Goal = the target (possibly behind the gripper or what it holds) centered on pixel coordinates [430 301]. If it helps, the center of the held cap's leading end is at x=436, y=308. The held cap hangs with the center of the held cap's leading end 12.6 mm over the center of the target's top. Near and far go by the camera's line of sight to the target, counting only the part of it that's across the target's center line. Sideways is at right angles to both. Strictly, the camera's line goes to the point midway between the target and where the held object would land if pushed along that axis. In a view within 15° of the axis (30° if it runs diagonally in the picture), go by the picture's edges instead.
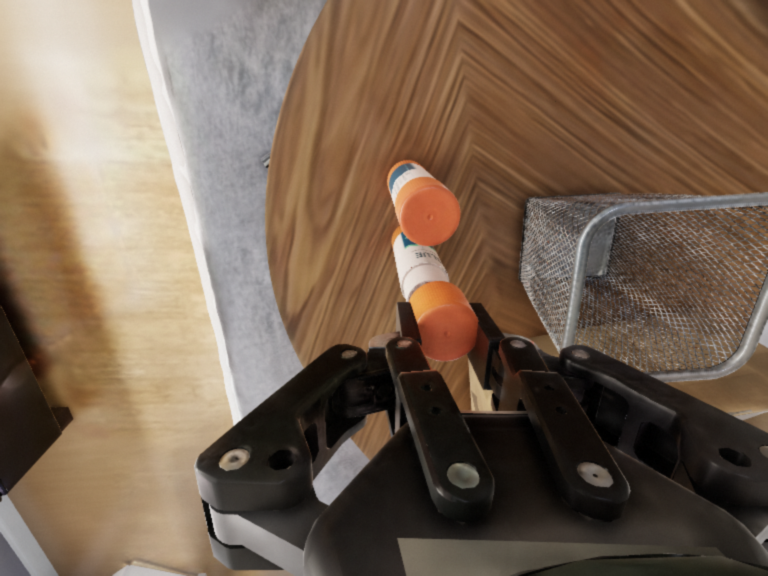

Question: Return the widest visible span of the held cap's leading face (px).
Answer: 60 px
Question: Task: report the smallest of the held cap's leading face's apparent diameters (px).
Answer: 53 px
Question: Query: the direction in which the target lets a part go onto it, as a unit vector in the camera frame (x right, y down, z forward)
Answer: [-0.04, -0.42, 0.90]
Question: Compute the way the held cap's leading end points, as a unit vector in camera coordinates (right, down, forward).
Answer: [-0.03, -0.37, 0.93]
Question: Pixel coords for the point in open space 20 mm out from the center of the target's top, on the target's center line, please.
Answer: x=437, y=321
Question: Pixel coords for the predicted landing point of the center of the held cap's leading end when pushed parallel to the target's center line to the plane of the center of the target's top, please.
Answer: x=432, y=296
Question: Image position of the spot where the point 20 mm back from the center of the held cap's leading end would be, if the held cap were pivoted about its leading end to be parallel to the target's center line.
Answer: x=445, y=331
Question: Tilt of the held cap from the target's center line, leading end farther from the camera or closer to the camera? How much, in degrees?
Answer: farther, 3 degrees
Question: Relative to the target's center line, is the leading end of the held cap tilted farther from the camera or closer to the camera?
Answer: farther
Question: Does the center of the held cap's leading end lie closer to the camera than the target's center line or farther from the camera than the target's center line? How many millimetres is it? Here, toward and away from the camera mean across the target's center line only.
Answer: closer, 2.4 mm
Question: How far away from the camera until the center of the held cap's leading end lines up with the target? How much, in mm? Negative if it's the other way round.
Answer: 2.4
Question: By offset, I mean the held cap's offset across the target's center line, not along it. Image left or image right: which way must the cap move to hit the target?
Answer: Image left
